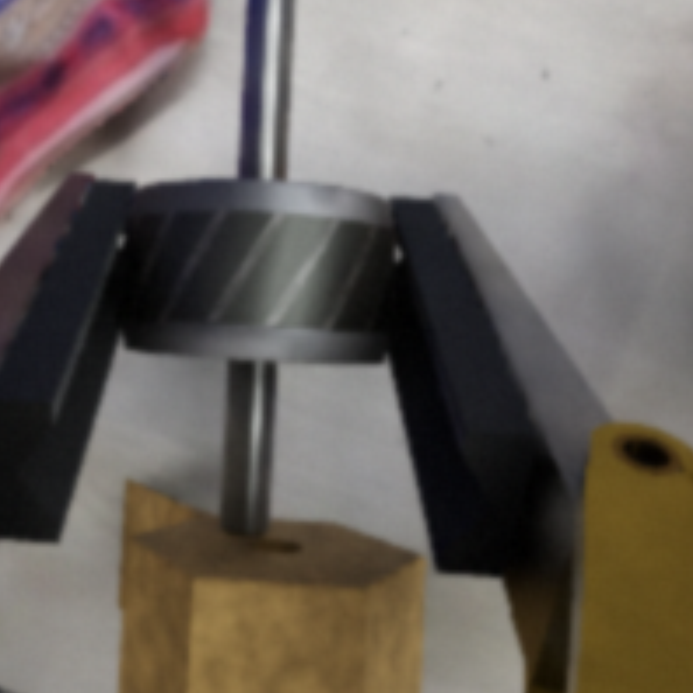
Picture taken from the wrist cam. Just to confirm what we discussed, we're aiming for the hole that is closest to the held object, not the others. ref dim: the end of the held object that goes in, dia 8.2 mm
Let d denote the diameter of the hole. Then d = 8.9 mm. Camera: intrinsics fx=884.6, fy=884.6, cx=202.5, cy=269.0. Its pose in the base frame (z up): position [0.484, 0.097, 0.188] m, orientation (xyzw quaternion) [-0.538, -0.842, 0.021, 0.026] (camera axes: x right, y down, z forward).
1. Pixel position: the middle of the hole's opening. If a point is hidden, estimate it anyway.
(274, 546)
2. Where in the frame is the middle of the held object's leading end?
(244, 531)
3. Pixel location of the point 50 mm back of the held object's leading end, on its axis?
(259, 226)
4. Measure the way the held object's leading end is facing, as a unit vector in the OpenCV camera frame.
[-0.05, 1.00, -0.06]
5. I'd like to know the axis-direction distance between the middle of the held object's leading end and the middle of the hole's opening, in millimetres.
3 mm
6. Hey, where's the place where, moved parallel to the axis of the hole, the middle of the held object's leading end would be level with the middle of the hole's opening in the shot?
(243, 549)
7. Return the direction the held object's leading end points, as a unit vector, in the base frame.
[0.93, 0.37, 0.00]
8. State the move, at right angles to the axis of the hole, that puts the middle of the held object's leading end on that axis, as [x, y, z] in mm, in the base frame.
[-2.1, 5.1, -3.4]
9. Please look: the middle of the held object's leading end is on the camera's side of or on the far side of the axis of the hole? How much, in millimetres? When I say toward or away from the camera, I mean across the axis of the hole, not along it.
Can't tell exactly from this view: probably between 9 mm to the camera's side and 2 mm to the far side. I'd look again from closer, or from another side.
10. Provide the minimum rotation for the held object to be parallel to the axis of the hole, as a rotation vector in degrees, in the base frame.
[0, 0, 0]
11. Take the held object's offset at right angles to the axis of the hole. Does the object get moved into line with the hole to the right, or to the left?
right
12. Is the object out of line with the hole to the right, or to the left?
left
